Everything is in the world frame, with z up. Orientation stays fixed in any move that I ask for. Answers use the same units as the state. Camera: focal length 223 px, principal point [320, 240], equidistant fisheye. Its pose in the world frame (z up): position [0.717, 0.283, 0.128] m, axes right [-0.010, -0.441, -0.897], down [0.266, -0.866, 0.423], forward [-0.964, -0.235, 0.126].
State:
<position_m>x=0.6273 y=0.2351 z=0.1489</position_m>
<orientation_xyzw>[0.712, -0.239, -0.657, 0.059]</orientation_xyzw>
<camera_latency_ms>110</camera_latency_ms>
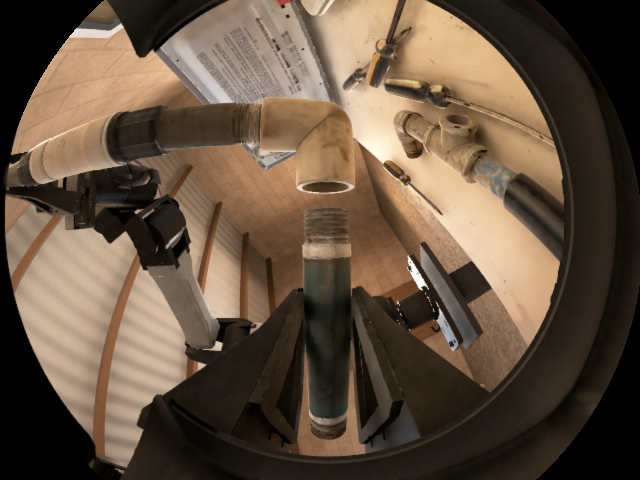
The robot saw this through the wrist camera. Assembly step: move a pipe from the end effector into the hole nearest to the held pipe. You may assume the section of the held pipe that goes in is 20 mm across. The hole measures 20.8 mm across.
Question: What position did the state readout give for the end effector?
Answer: x=0.6273 y=0.2351 z=0.1489

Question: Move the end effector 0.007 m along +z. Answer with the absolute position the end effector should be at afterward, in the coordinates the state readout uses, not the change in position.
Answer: x=0.6273 y=0.2351 z=0.1559
